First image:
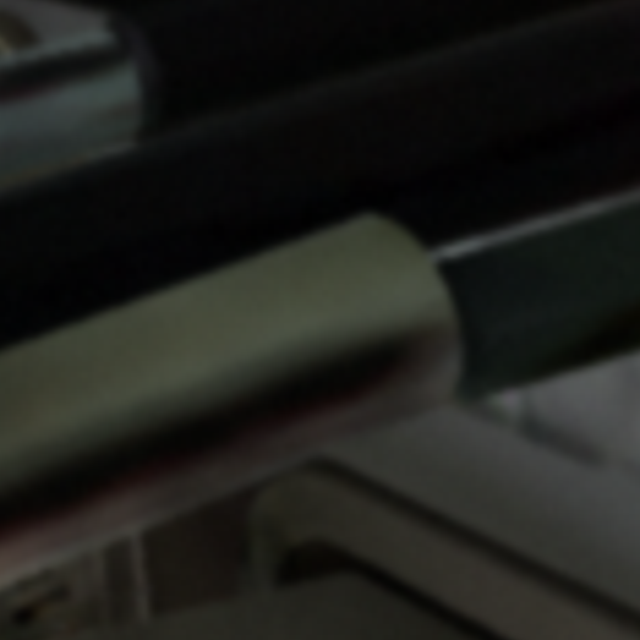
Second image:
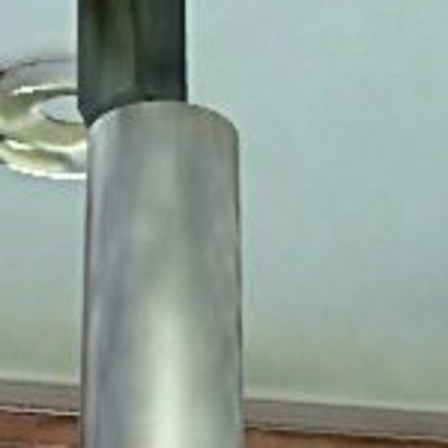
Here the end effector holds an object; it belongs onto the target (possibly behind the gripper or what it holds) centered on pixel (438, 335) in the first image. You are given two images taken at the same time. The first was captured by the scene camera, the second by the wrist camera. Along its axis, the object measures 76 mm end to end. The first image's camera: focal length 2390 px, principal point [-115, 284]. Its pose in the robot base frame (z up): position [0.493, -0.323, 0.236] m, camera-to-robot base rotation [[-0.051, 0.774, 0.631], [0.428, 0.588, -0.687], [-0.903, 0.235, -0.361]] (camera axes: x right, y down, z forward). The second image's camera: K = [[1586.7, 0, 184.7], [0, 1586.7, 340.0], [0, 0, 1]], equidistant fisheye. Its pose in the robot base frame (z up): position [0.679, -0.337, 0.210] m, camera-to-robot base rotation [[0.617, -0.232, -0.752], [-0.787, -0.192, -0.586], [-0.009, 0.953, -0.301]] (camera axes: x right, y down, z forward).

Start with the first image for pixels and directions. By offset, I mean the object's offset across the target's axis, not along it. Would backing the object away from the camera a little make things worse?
Yes
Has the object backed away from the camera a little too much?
Yes
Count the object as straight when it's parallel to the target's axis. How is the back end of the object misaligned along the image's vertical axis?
Tilted down
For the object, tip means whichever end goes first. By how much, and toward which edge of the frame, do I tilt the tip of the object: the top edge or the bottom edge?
5° toward the bottom edge
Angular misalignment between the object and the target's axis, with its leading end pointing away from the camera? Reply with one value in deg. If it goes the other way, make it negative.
-1
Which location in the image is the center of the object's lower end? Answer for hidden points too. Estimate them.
[396, 312]
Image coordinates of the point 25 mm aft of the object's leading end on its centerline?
[40, 452]
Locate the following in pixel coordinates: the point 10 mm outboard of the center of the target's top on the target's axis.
[297, 377]
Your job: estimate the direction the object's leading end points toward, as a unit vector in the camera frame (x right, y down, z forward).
[0.88, -0.32, 0.35]
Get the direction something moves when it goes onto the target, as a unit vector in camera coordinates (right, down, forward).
[0.90, -0.24, 0.36]
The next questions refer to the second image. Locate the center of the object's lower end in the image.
[163, 139]
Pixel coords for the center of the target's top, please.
[131, 120]
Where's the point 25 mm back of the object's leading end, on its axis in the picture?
[161, 430]
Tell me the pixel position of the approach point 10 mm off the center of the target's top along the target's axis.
[128, 235]
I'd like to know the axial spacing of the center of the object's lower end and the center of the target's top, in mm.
0.9 mm
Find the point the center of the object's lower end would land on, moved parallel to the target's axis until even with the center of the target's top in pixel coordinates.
[163, 129]
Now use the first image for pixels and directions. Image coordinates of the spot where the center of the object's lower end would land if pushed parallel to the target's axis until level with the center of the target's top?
[408, 308]
